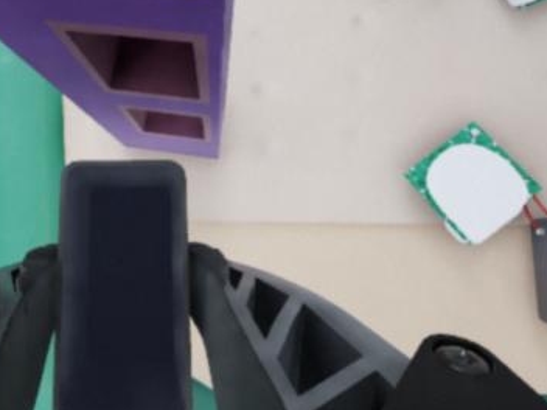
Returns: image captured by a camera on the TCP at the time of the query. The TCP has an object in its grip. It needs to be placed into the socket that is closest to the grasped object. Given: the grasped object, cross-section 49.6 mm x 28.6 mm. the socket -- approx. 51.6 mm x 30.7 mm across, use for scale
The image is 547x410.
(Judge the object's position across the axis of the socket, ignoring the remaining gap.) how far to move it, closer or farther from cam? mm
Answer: closer, 3.3 mm
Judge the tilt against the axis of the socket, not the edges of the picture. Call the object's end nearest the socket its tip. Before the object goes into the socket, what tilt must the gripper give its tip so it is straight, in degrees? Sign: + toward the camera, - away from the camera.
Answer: +3°
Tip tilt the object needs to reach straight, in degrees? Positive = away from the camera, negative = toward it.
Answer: -3°
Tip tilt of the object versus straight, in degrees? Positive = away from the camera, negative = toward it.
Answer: +3°
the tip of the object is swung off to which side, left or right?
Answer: left
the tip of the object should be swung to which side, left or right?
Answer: right
